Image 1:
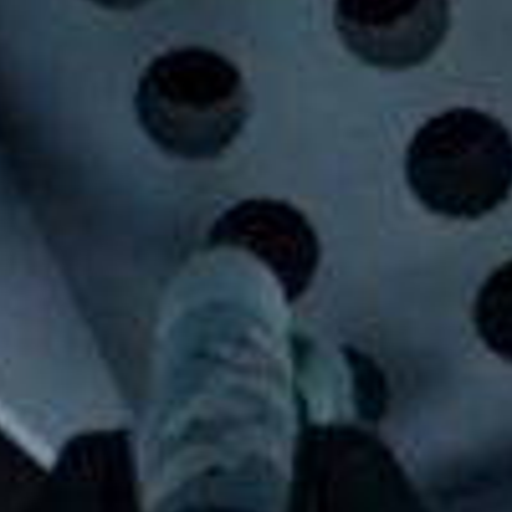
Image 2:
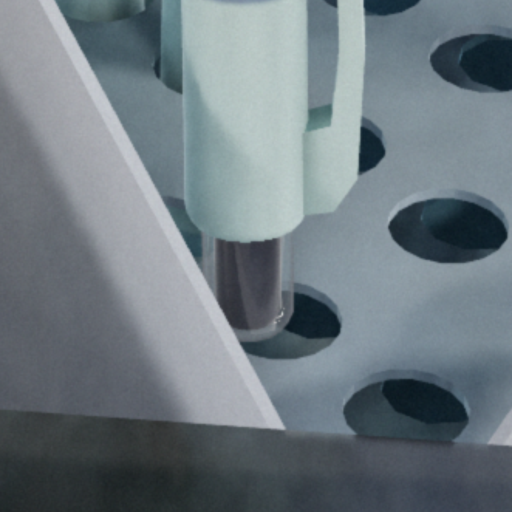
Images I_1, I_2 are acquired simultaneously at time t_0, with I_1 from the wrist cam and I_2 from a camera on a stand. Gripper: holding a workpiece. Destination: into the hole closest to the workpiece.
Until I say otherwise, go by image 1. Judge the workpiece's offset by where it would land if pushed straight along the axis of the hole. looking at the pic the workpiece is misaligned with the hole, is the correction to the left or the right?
to the right
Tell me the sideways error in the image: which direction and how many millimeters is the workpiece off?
Left, 3.7 mm
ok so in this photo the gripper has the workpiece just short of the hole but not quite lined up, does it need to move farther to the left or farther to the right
farther to the right
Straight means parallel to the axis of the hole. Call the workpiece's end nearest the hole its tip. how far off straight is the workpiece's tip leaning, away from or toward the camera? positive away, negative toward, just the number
+8°
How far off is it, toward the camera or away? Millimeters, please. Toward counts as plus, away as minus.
-2.3 mm
